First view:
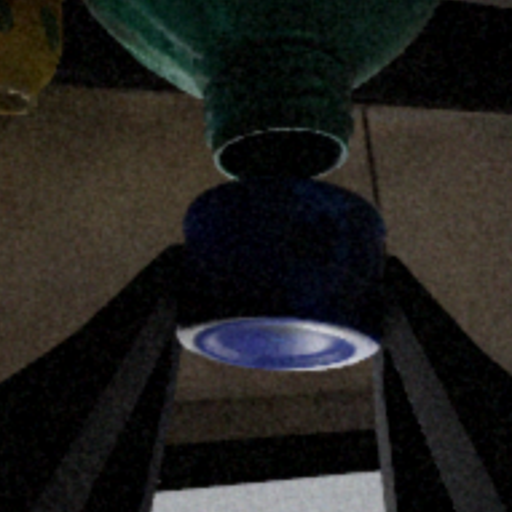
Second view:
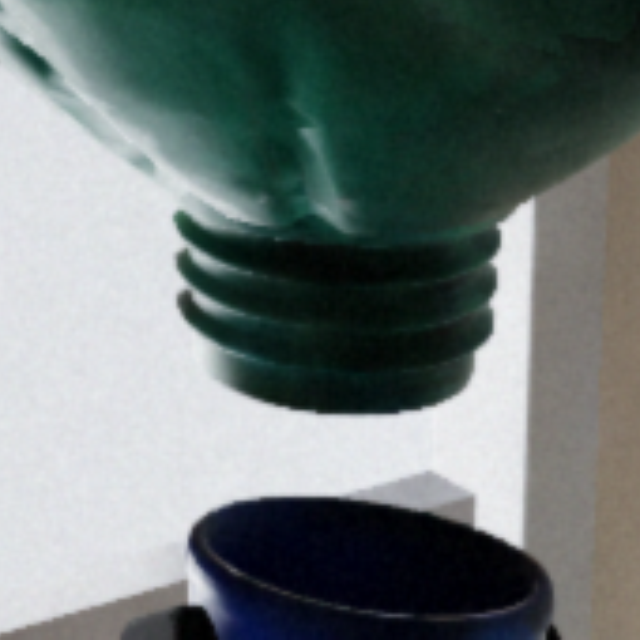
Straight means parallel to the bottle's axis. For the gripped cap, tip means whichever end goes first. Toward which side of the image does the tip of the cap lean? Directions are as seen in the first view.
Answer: Right

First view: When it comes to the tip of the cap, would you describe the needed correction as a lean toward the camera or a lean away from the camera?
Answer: Toward

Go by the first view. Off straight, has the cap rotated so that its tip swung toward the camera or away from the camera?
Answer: Away from the camera

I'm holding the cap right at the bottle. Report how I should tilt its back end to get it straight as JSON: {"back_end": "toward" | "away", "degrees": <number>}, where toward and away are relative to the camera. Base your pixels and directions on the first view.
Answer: {"back_end": "away", "degrees": 5}

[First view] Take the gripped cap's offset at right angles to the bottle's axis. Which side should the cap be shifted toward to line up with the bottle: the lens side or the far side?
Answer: the far side
